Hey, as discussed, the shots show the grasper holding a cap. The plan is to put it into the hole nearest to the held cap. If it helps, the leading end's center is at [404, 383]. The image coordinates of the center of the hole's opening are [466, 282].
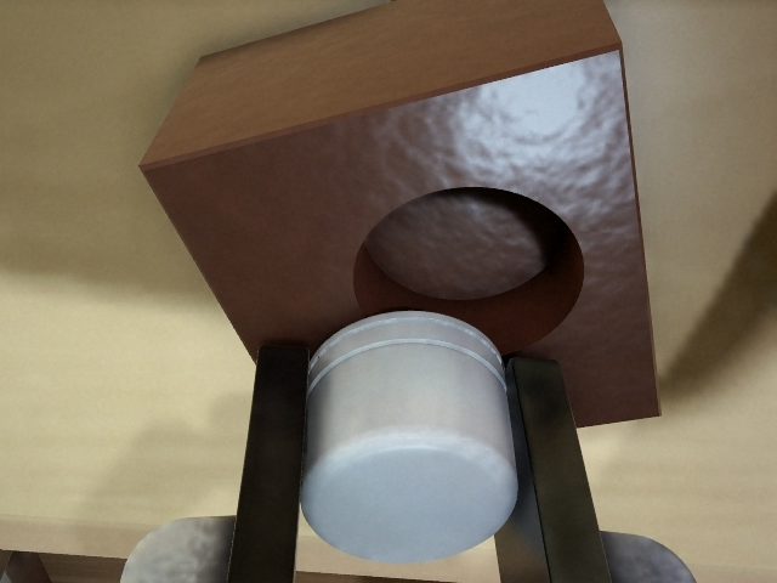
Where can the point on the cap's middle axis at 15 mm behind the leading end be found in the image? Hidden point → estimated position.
[409, 459]
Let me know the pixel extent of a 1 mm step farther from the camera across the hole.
5.4
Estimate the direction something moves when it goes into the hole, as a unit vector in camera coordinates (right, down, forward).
[0.05, -0.65, 0.76]
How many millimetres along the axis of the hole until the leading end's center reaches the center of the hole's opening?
1.5 mm
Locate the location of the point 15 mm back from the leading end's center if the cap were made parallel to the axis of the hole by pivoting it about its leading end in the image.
[400, 461]
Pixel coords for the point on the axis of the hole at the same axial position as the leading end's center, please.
[467, 289]
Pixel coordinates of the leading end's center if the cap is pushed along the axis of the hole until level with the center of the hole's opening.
[404, 376]
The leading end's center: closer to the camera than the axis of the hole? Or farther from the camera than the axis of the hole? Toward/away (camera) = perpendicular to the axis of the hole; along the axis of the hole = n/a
farther
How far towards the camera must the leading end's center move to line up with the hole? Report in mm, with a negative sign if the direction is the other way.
+19.6
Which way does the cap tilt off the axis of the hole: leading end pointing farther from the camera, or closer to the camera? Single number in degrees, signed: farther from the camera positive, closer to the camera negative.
+1.7
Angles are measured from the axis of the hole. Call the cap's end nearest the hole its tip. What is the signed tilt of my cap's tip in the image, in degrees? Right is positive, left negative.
-4.8°
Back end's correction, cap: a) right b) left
b
